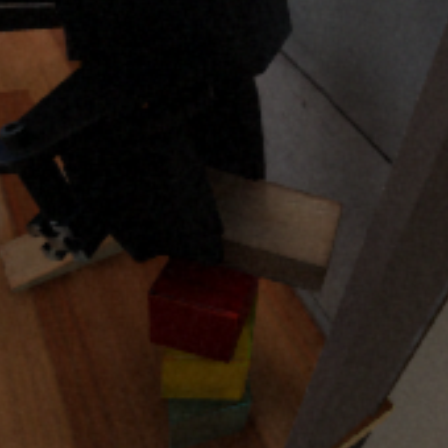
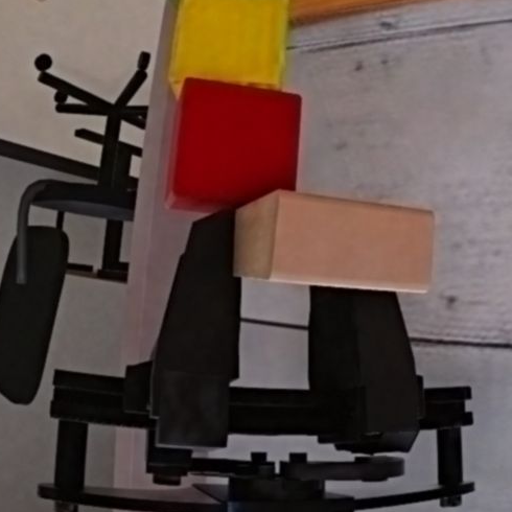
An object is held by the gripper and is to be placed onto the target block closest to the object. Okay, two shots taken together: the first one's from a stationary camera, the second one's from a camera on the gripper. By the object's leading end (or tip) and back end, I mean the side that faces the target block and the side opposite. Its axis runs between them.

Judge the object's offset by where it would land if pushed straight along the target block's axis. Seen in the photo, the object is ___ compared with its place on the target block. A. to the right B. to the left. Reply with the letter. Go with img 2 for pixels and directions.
A
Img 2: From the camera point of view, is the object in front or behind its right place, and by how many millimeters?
In front, 5.6 mm
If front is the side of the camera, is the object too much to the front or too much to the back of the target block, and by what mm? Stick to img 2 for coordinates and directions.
Too much to the front, 5.6 mm.
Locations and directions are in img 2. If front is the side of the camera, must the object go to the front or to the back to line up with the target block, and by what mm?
To the back, 5.6 mm.
